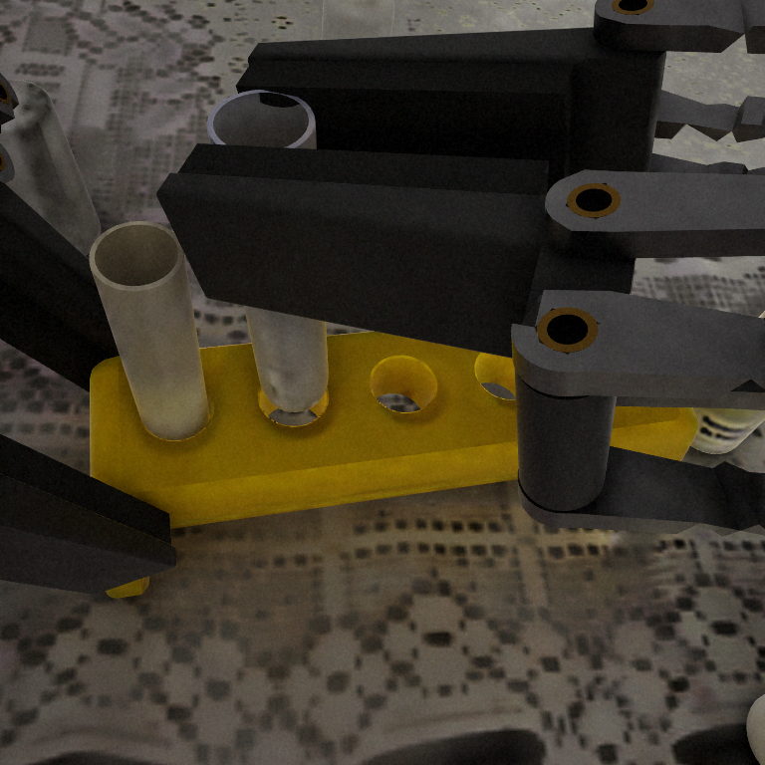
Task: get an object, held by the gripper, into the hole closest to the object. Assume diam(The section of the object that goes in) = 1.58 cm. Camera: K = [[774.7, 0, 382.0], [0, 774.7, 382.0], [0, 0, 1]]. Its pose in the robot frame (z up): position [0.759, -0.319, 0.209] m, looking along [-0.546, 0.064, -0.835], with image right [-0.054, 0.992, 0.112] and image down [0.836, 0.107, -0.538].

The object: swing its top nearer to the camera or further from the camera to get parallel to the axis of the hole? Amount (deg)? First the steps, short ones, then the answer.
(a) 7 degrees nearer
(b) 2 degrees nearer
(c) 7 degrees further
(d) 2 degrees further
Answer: If it were straight, the object would be seen about 32° from end-on
It's seen about 34° from end-on
Its top leans 34 - 32 = 2° further from the camera, so its bottom points nearer to the camera
Answer: b
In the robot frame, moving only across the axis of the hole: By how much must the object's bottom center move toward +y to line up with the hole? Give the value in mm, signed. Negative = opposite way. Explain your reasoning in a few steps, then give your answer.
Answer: Move to the right ≈ -0.6 mm, along [-0.09, 1.00, 0.00]
Move further from the camera ≈ -0.2 mm, along [-1.00, -0.09, 0.00]
y: -0.6 × 1.0 + -0.2 × -0.09 = -0.6 mm
Answer: -0.6
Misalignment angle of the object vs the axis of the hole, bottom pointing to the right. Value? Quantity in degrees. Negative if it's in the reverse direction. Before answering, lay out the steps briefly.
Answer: Bottom at (296, 392)
50 mm back along its center line: (276, 240)
If it were straight, that would be at (301, 248)
The difference has a component of 25.1 px to the left
At about 5.47 px/mm, that's 25.1 / 5.47 = 4.6 mm
Its top leans asin(4.6 / 50) = 5° that way, so its bottom points to the right
Answer: 5
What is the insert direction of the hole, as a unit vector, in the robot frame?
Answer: [0.00, 0.00, -1.00]
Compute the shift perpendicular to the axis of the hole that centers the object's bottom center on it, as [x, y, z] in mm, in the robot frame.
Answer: [0.2, -0.5, 0.0]
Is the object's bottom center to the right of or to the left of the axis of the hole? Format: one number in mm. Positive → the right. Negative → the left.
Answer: 0.6
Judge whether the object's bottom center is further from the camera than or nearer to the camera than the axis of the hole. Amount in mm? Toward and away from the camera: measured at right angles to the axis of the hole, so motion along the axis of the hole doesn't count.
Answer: further, 0.2 mm
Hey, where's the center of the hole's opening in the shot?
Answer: (293, 396)
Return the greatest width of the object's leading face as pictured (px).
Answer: 56 px
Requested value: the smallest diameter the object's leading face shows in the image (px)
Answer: 45 px
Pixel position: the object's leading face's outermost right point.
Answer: (324, 391)
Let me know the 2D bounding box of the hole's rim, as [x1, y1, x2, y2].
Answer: [259, 368, 327, 425]
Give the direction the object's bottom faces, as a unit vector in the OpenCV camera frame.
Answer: [-0.02, 0.57, 0.82]
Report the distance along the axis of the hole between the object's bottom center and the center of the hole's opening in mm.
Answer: 1.4 mm
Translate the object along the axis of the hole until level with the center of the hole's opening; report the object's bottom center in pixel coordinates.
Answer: (296, 395)
